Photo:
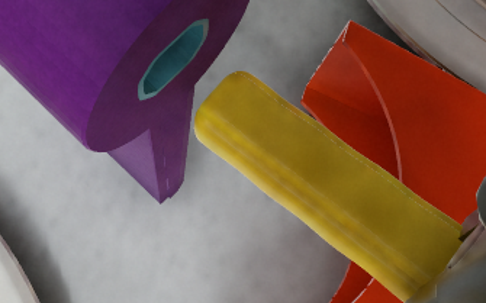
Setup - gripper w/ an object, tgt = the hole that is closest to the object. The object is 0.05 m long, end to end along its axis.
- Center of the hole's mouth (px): (173, 59)
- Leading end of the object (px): (212, 97)
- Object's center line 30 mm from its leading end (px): (382, 226)
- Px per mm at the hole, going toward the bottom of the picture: 6.3
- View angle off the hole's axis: 72.7°
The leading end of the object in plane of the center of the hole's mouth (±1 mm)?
No
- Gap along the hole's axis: 8.0 mm
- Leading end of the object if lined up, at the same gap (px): (212, 92)
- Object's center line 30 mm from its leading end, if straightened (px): (374, 235)
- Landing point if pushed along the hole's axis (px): (174, 65)
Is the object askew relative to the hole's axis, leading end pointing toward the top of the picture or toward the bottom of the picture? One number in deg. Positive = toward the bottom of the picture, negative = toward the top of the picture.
+3.4
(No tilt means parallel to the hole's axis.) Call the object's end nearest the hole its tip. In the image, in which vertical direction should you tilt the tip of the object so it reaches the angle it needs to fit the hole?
Up
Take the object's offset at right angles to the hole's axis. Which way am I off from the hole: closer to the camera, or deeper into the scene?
Deeper into the scene.
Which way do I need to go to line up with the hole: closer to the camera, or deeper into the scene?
Closer to the camera.
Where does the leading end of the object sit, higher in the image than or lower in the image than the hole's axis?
Lower
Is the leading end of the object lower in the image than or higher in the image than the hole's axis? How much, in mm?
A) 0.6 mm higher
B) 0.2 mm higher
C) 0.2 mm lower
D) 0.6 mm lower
D
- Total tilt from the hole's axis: 3.6°
